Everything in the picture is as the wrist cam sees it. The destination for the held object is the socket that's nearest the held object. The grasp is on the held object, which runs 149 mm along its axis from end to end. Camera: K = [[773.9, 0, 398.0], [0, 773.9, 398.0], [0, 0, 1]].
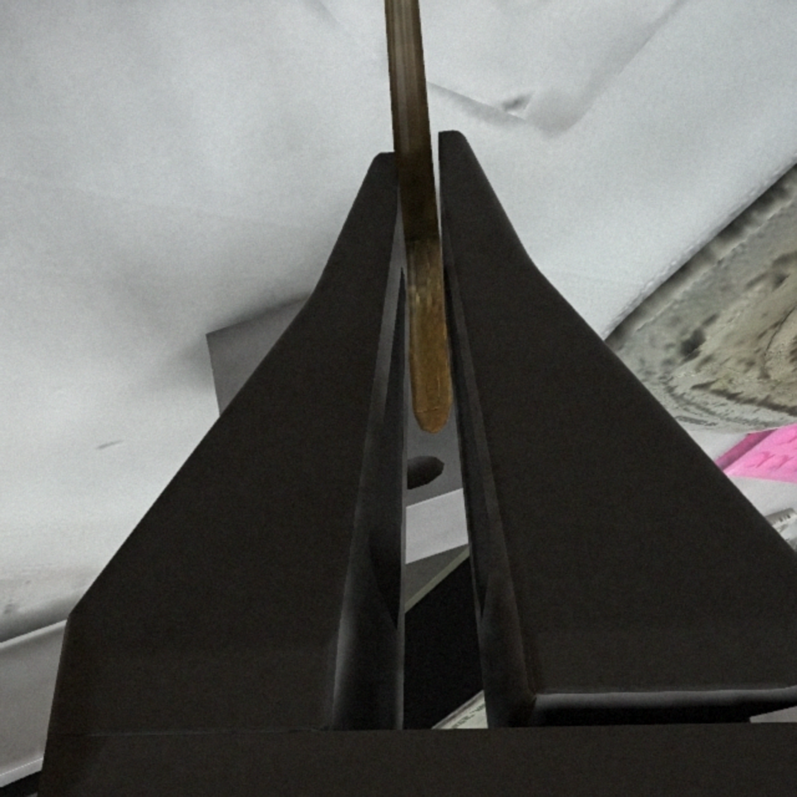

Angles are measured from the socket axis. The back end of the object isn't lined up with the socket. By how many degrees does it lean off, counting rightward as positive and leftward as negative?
+5.4°
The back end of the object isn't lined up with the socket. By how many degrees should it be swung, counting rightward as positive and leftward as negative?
-5.4°
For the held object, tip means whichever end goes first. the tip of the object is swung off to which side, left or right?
left
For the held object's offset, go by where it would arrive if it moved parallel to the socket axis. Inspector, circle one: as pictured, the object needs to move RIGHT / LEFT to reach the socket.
Left
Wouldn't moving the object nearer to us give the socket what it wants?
Yes
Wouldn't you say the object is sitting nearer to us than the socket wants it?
No
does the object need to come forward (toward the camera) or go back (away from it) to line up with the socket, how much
forward, 0.6 mm
